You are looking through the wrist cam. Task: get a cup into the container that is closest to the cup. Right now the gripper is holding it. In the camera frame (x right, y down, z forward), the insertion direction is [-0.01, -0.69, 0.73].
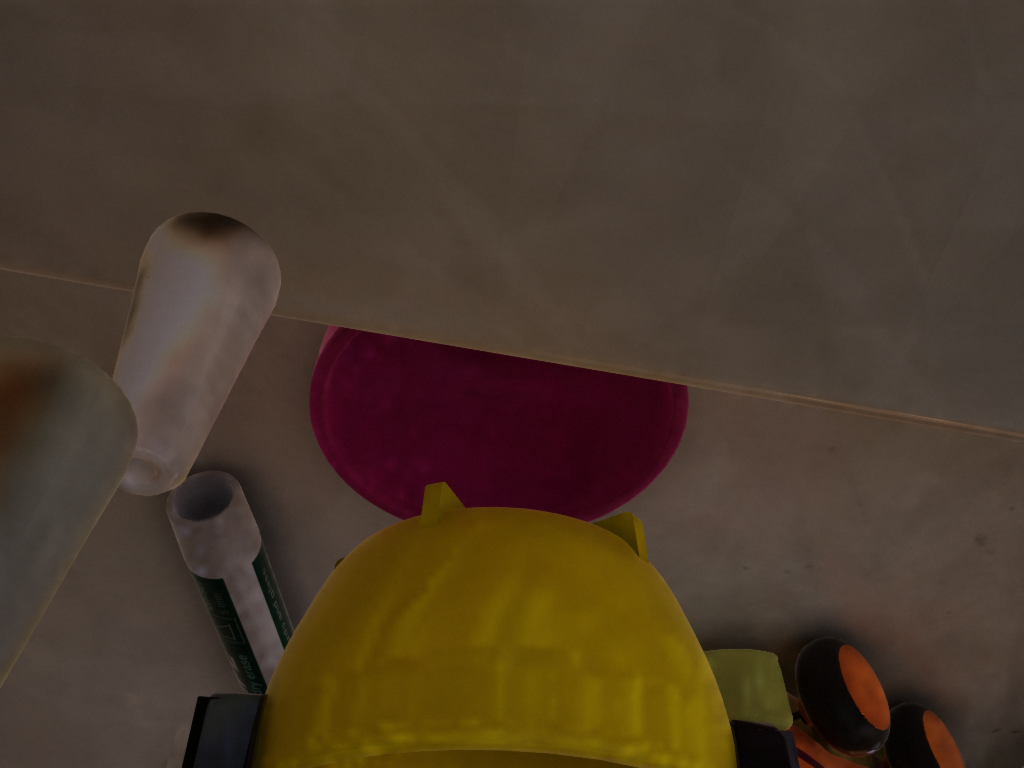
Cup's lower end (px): [499, 561]
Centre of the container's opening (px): [499, 422]
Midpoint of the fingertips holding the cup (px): [495, 713]
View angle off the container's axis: 45°

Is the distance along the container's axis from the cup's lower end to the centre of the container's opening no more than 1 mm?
No
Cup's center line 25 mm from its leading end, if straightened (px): [499, 730]
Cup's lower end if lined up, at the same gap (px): [499, 562]
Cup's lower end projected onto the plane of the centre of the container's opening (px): [499, 421]

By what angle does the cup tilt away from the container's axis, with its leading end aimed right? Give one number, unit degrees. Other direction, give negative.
2

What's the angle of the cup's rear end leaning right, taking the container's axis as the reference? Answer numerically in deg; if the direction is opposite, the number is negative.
-2

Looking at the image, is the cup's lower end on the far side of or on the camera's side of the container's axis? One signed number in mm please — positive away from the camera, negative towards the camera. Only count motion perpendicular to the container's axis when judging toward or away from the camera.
0

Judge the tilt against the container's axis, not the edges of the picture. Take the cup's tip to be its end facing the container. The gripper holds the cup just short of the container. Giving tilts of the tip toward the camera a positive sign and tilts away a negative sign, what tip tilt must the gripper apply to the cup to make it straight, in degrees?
-10°
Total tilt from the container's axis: 10°
